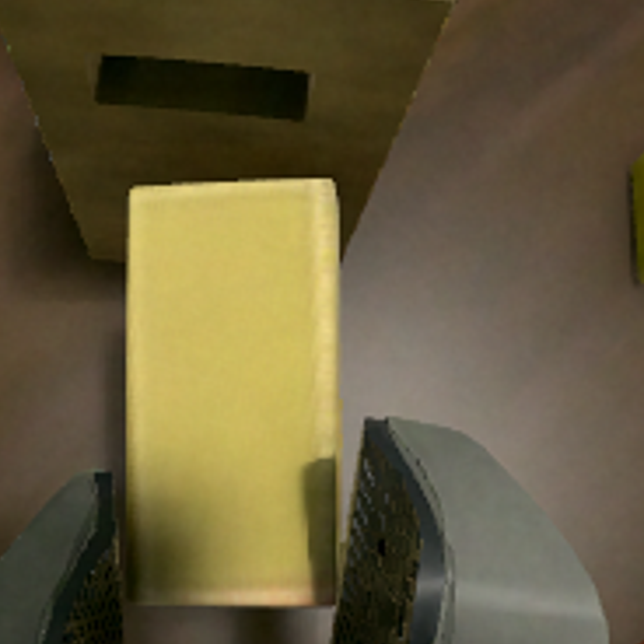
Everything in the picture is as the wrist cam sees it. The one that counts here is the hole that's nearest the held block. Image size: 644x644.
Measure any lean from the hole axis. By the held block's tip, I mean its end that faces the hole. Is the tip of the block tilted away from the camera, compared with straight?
No
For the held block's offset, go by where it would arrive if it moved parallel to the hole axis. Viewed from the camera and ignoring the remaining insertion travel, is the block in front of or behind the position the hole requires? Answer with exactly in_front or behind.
behind
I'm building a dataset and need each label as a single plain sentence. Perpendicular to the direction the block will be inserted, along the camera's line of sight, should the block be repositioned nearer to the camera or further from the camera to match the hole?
It should be repositioned nearer to the camera.
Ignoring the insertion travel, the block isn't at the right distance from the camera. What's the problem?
It's too far from the camera.
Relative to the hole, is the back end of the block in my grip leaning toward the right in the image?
Yes
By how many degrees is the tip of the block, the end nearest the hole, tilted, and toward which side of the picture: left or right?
6° to the left
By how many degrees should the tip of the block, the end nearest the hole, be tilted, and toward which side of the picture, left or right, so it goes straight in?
6° to the right
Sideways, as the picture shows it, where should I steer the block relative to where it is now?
Further left
